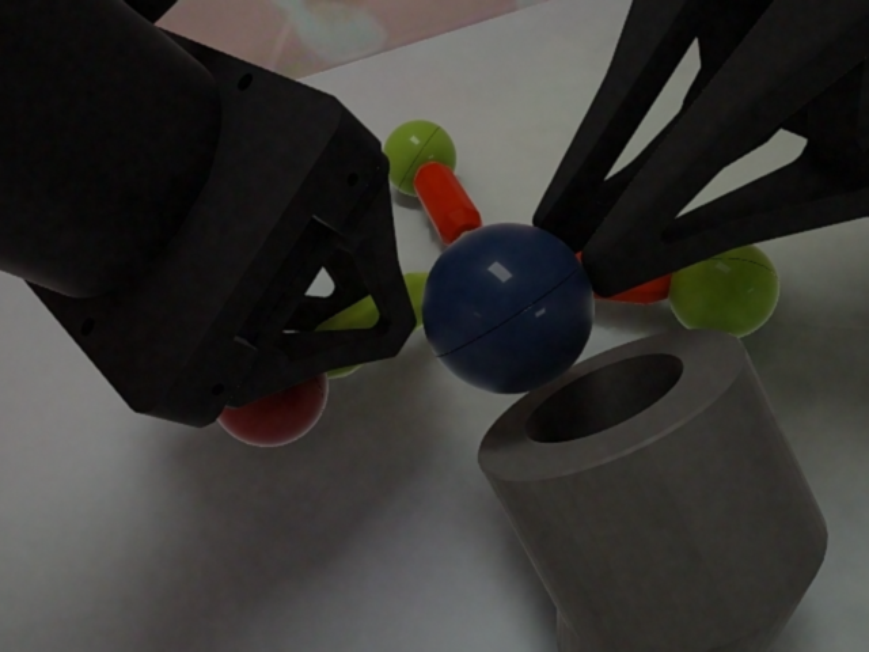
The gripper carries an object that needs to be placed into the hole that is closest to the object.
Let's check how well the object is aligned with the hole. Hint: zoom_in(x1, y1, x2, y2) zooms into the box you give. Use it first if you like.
zoom_in(360, 190, 760, 590)
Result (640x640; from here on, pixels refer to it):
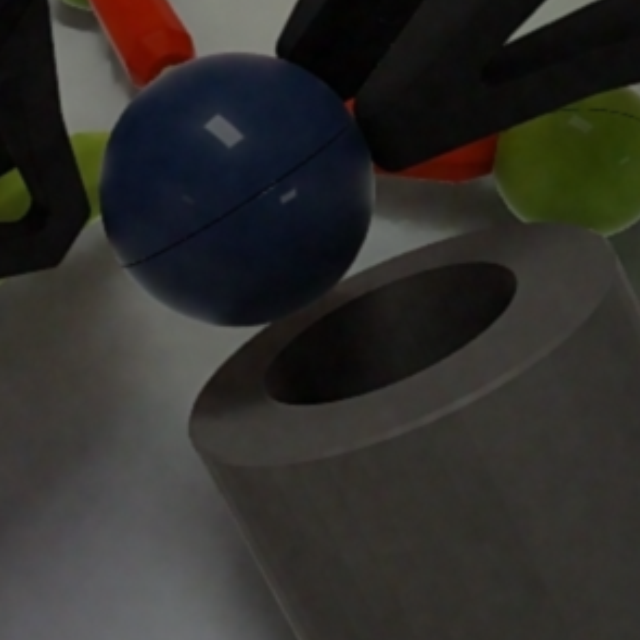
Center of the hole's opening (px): (385, 329)
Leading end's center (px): (307, 303)
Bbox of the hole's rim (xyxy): [264, 262, 516, 404]
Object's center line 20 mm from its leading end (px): (223, 172)
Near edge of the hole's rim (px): (412, 375)
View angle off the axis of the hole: 70°
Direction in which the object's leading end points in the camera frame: [0.55, 0.83, 0.07]
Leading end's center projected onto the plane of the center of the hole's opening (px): (337, 361)
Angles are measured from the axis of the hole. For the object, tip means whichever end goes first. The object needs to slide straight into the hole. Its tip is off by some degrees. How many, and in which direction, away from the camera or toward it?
3 degrees, toward the camera.
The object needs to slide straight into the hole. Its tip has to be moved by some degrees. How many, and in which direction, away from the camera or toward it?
3 degrees, away from the camera.
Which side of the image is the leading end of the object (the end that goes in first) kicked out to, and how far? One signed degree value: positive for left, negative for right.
-6°
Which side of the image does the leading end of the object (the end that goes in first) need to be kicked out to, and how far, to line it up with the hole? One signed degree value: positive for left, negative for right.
6°
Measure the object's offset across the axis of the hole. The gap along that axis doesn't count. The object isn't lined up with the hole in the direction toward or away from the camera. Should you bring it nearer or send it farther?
Farther
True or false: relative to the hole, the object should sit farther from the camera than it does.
True
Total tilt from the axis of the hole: 7°
